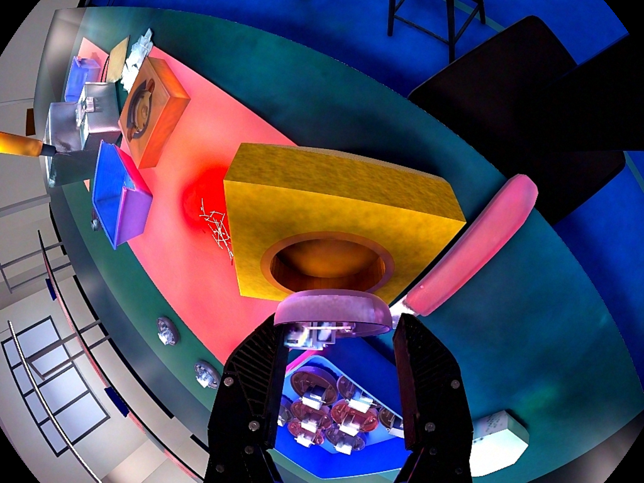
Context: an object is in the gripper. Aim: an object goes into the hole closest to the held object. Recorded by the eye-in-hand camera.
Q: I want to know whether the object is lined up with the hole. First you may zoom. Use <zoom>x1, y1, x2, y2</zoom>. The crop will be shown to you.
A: <zoom>190, 130, 440, 380</zoom>
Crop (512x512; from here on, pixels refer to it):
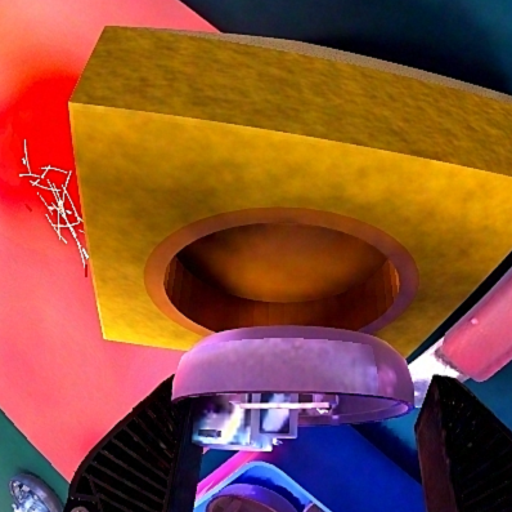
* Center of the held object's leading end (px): [294, 354]
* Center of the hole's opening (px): [281, 294]
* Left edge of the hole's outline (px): [165, 292]
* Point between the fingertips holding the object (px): [293, 384]
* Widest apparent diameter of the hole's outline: 236 px
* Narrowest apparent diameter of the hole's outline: 120 px
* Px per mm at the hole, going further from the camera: 1.8
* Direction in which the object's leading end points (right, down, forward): [0.04, -0.88, 0.47]
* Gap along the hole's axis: 14.7 mm
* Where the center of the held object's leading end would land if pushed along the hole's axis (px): [294, 307]
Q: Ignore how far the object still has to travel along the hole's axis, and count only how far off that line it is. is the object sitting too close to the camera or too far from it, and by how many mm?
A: too far from the camera, 7.2 mm
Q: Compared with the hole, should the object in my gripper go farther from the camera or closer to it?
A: It should go closer to the camera.
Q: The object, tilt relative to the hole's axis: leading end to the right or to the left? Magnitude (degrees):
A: 1 degree right
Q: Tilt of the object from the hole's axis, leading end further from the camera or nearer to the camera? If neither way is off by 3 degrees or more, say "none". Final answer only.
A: Nearer
